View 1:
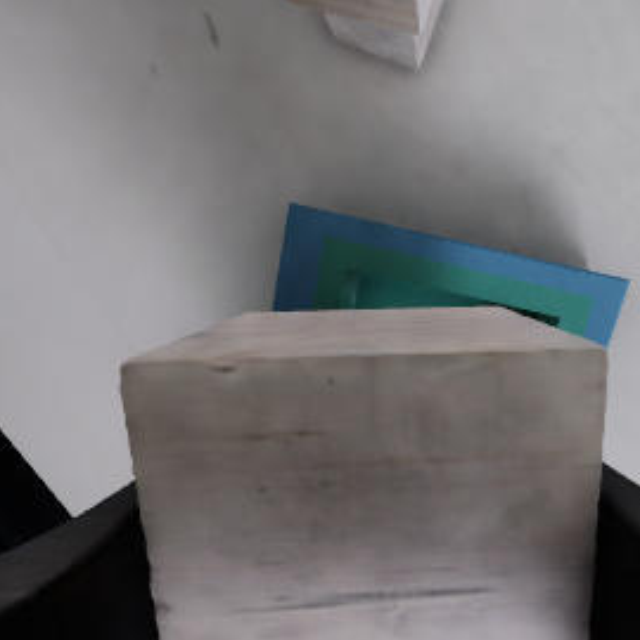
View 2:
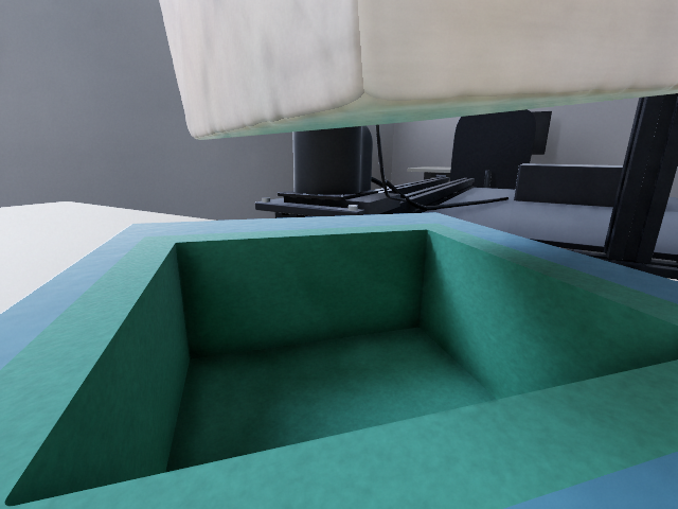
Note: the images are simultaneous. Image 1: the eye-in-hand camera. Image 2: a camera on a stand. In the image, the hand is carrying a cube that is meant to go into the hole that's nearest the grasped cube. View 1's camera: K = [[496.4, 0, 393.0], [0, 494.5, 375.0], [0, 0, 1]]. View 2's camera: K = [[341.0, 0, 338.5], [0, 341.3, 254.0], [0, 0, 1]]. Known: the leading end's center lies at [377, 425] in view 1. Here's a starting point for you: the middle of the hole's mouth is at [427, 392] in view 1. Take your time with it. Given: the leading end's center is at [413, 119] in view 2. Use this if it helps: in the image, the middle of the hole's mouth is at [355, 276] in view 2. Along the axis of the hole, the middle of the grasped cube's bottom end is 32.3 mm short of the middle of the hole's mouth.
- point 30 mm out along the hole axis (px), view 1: [424, 416]
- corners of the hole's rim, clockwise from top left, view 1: [346, 267], [560, 317], [501, 507], [308, 459]
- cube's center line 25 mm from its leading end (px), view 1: [377, 454]
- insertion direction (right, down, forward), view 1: [0.10, -0.23, 0.97]
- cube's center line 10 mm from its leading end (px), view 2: [412, 66]
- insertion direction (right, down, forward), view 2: [-0.01, 0.96, 0.28]
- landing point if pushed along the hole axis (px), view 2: [403, 262]
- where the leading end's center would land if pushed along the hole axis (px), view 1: [388, 399]
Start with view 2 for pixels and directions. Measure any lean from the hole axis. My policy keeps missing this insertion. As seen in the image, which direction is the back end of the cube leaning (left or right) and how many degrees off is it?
Left, 5 degrees
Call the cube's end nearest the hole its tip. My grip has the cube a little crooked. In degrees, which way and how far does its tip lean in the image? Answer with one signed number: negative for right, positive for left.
-5°
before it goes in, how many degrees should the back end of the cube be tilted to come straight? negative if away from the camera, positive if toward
-4°
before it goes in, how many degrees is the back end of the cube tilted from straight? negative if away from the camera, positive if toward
+4°
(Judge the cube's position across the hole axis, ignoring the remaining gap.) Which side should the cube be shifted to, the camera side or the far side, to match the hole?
The camera side, 11.7 mm.
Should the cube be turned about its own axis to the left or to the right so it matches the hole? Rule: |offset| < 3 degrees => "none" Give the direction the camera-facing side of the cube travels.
left
